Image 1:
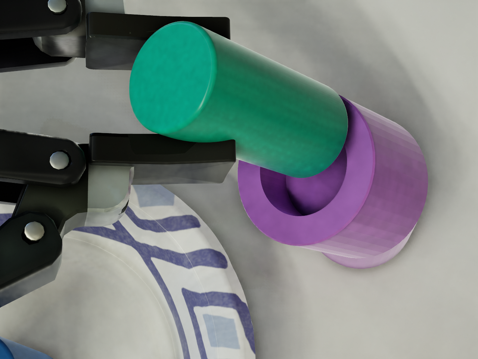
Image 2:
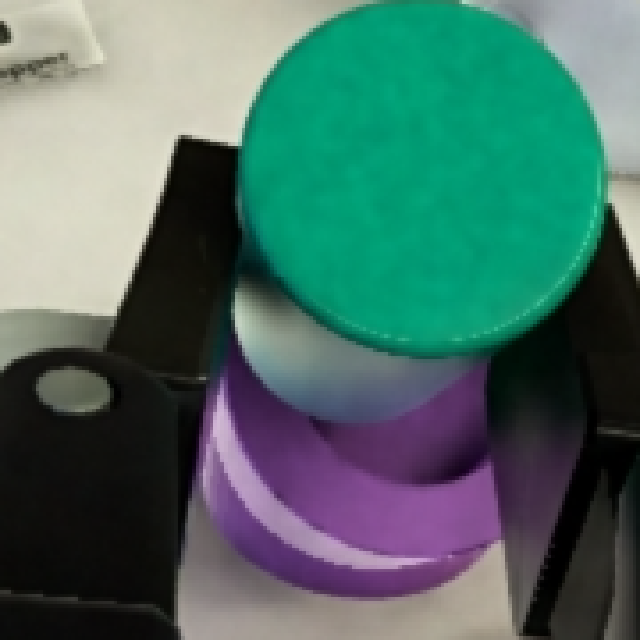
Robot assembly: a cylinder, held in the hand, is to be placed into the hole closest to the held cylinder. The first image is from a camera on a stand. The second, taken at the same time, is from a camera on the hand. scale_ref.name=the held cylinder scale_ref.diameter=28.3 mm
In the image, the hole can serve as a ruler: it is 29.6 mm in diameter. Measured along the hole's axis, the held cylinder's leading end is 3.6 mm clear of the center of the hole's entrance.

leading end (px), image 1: (307, 130)
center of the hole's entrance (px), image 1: (302, 166)
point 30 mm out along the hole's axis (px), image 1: (245, 146)
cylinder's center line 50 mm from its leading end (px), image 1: (197, 87)
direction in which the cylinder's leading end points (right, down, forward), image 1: [0.61, 0.18, 0.77]
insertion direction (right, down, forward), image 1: [0.56, 0.16, 0.81]
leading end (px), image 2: (354, 304)
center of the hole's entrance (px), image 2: (419, 362)
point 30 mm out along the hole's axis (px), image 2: (471, 307)
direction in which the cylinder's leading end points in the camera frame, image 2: [-0.08, 0.35, 0.94]
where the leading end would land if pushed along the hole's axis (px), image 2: (350, 311)
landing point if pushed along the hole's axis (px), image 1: (313, 133)
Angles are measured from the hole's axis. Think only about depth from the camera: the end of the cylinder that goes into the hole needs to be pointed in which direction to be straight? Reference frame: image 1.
Away from the camera
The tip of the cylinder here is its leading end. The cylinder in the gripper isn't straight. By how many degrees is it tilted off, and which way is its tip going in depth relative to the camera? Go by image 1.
3.8°, tip toward the camera
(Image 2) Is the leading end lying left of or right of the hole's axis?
left
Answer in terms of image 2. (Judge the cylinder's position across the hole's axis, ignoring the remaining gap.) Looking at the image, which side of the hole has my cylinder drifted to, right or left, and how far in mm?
Left, 8.2 mm
